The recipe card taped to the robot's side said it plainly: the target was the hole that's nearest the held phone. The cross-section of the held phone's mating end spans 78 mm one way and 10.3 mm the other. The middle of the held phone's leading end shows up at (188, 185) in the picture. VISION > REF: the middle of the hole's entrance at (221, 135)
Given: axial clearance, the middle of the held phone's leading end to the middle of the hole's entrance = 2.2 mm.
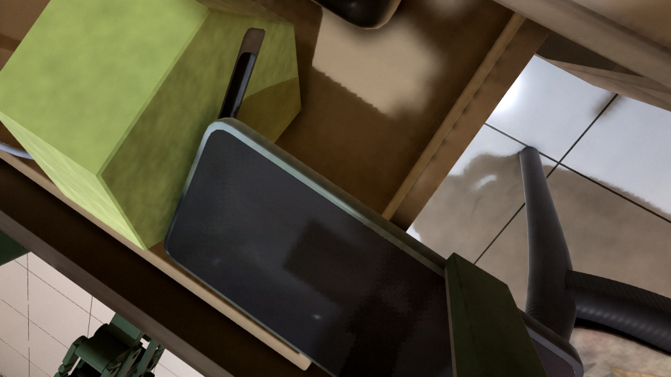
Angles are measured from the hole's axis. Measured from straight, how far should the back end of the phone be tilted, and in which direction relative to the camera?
3°, toward the camera
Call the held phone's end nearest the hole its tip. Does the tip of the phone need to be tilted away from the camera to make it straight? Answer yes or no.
yes
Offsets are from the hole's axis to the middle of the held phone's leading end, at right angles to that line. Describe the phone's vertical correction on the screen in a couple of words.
Move it up
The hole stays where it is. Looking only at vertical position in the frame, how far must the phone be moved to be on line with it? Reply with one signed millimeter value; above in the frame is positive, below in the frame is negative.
+26.7 mm
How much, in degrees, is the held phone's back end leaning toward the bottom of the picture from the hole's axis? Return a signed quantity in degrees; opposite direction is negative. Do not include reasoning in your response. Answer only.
+2
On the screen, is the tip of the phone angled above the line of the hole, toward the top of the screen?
Yes
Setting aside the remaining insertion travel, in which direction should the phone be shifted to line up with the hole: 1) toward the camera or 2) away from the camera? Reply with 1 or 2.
2
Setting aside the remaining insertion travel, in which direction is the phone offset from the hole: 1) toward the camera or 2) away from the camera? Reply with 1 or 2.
1
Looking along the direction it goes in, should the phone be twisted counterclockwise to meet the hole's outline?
Yes.
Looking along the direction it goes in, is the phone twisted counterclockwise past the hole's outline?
No.
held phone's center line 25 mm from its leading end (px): (234, 217)
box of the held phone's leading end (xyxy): [159, 117, 221, 245]
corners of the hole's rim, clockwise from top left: (240, 52), (257, 52), (207, 198), (191, 206)
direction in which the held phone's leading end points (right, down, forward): [-0.83, -0.56, 0.07]
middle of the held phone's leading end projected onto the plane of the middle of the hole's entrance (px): (184, 182)
